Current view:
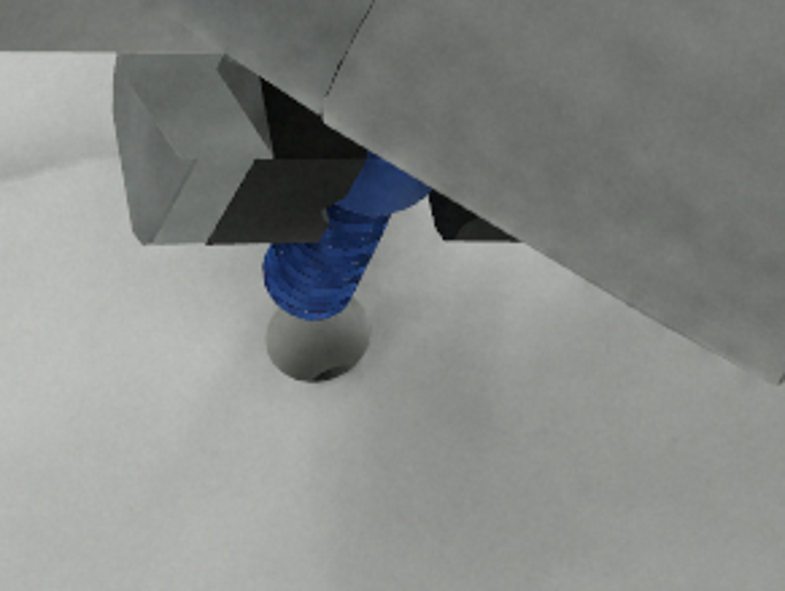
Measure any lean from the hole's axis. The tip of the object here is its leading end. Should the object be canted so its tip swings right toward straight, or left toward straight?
Right

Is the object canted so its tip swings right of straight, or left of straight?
Left

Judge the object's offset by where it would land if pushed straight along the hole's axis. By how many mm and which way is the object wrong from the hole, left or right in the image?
0.8 mm right

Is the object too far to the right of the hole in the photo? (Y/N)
Y

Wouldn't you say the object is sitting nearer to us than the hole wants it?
No
